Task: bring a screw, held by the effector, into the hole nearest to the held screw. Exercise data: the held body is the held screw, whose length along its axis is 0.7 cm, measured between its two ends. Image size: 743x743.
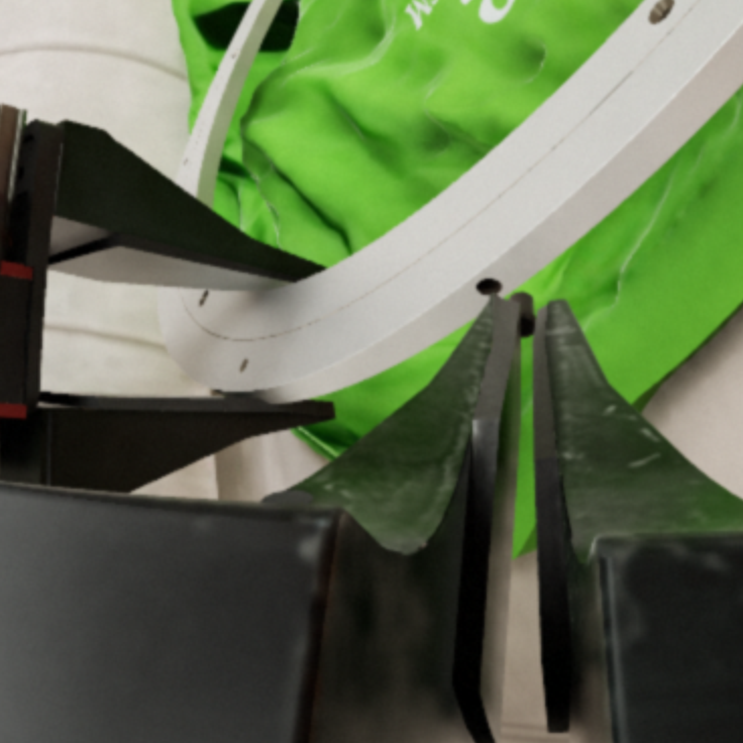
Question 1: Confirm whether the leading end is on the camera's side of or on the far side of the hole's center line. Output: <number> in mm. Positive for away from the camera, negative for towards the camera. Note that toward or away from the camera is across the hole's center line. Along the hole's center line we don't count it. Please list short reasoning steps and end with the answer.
Leading end at (521, 301), hole at (489, 287)
Gap along the axis ≈ 5.5 mm
Pushed straight in, it lands at (520, 276)
Its miss has a component of 10.2 px towards the camera
Scale that way ≈ 3.85 px/mm
Offset = 10.2 / 3.85 = 2.6 mm
Answer: -2.6

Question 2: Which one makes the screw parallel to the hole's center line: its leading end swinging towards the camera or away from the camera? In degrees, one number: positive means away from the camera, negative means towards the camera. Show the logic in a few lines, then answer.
If it were straight, the screw would be seen about 51° from end-on
It's seen about 37° from end-on
Its back end leans 51 - 37 = 14° towards the camera, so its leading end points away from the camera
Answer: -14

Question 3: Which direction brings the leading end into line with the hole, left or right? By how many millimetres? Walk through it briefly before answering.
Leading end at (521, 301), hole at (489, 287)
Gap along the axis ≈ 5.5 mm
Pushed straight in, it lands at (520, 276)
Its miss has a component of 31.3 px right
Scale that way ≈ 5.93 px/mm
Offset = 31.3 / 5.93 = 5.3 mm
Answer: 5.3 mm left
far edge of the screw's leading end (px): (521, 311)
